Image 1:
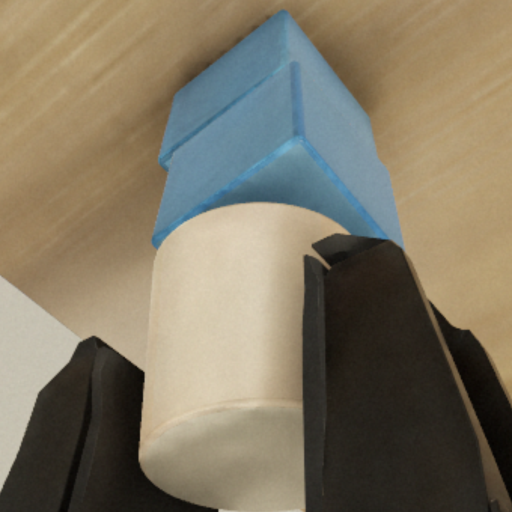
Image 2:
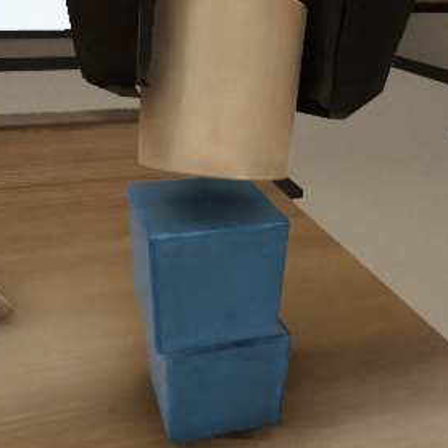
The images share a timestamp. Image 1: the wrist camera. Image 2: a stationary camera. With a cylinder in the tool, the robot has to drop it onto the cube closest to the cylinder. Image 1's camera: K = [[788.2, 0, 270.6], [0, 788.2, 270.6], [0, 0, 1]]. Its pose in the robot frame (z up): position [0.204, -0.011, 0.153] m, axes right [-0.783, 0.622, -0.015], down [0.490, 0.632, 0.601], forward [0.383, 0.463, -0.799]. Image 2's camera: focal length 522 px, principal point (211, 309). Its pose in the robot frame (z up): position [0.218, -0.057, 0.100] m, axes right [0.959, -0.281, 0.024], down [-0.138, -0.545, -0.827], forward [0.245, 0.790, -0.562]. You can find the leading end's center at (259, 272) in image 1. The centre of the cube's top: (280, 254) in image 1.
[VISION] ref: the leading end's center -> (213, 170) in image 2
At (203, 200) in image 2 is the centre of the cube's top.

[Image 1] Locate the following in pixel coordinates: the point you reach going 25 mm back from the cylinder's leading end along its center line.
(262, 434)

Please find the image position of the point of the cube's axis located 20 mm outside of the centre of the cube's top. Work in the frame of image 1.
(279, 345)

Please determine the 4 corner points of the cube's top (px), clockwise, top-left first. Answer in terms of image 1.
(144, 242), (300, 133), (413, 267), (263, 353)

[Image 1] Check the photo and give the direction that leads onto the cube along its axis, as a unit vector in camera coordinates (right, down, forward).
[0.02, -0.60, 0.80]

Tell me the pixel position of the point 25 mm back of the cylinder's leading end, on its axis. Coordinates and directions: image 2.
(224, 28)

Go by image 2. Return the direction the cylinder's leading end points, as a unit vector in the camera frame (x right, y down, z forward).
[-0.08, 0.94, 0.34]

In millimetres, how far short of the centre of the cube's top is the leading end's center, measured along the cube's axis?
7.7 mm

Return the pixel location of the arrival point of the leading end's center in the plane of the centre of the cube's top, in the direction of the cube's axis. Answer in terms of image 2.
(212, 207)

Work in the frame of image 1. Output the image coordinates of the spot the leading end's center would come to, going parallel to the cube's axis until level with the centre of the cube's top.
(260, 241)

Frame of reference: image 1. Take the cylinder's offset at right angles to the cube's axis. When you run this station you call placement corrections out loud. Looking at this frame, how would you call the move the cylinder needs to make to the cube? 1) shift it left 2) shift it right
2

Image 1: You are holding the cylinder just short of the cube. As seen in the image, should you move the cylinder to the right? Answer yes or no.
Yes

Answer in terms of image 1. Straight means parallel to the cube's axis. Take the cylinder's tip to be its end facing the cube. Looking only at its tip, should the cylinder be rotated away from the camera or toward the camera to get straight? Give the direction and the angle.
Away from the camera, 14°

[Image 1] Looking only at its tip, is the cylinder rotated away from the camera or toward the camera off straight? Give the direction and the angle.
Toward the camera, 14°

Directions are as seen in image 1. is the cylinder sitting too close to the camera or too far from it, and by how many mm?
too close to the camera, 2.4 mm

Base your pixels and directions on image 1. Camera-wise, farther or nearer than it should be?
Nearer

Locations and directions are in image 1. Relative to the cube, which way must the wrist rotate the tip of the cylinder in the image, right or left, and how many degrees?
Right, 3 degrees

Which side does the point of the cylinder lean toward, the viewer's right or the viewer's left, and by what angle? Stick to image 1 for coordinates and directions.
The viewer's left, 3°
